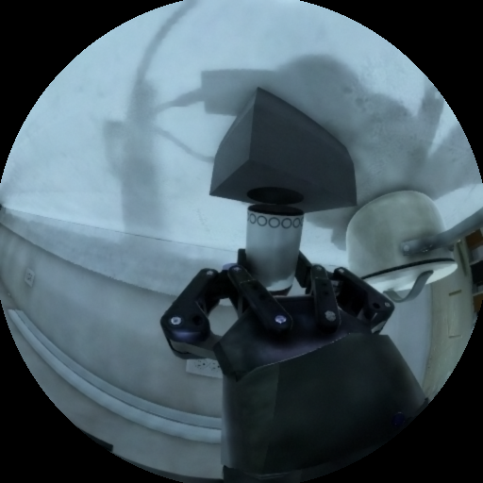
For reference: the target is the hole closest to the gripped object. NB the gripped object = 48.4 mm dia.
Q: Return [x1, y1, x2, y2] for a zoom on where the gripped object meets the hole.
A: [170, 150, 370, 350]
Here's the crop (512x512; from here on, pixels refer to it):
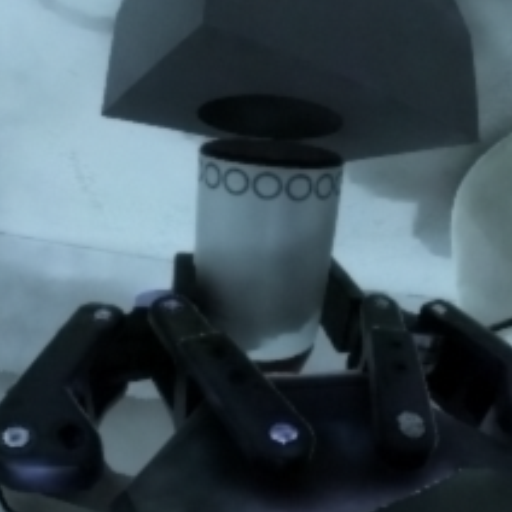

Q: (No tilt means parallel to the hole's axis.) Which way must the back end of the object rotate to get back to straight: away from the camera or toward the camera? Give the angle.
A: Toward the camera, 21°

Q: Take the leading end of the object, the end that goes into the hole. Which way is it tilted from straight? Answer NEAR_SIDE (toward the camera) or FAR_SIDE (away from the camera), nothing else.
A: NEAR_SIDE

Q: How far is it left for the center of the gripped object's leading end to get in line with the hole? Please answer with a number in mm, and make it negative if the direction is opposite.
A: 1.2

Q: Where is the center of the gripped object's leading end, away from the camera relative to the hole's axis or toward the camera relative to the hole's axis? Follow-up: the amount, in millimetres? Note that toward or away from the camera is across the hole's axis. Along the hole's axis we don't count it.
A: Hard to tell from this view: probably between 5.0 mm toward and 7.0 mm away. I'd look again from closer, or from another side.

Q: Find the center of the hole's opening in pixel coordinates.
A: (270, 120)

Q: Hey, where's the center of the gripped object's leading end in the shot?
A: (272, 148)

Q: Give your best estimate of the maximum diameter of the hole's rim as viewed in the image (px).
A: 147 px

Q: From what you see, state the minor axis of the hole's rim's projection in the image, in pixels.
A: 44 px

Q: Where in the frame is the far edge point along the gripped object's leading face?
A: (272, 139)

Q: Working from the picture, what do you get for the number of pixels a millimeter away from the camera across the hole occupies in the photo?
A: 0.9

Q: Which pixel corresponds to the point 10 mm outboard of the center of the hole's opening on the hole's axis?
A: (268, 148)

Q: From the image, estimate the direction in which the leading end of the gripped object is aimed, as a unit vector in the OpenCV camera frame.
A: [0.03, -0.94, -0.34]

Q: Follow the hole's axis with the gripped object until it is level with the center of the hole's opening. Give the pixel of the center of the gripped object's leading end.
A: (273, 118)
